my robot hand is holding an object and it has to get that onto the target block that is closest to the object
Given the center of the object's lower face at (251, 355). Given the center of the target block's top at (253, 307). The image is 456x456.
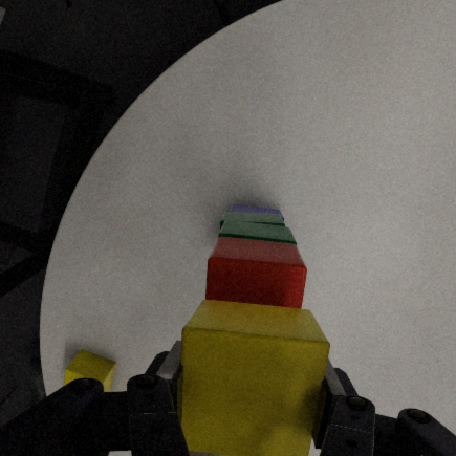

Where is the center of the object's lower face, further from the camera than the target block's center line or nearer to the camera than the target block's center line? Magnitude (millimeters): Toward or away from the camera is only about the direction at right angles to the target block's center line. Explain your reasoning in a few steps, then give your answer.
Leading end at (251, 355), target block at (253, 307)
Gap along the axis ≈ 25.7 mm
Pushed straight on, it lands at (251, 330)
Its miss has a component of 23.6 px further from the camera
Scale that way ≈ 1.74 px/mm
Offset = 23.6 / 1.74 = 13.6 mm
Answer: further, 13.6 mm

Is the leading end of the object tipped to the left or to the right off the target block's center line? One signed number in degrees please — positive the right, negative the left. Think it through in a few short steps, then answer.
Leading end at (251, 355)
50 mm back along its center line: (250, 405)
If it were straight, that would be at (249, 426)
The difference has a component of 0.7 px to the right
At about 2.86 px/mm, that's 0.7 / 2.86 = 0.2 mm
Its tail end leans asin(0.2 / 50) = 0° that way
Answer: 0

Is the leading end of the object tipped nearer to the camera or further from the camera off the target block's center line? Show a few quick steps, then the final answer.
If it were straight, the object would be seen about 31° from end-on
It's seen about 20° from end-on
Its tail end leans 31 - 20 = 11° nearer to the camera, so its leading end points further from the camera
Answer: further

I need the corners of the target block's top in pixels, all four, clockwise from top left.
(207, 256), (308, 266), (293, 352), (202, 344)

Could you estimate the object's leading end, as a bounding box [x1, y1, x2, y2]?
[195, 298, 311, 406]

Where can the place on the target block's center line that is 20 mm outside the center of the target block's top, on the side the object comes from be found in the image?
(252, 324)

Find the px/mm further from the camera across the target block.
1.8

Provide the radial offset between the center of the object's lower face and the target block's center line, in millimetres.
13.6 mm
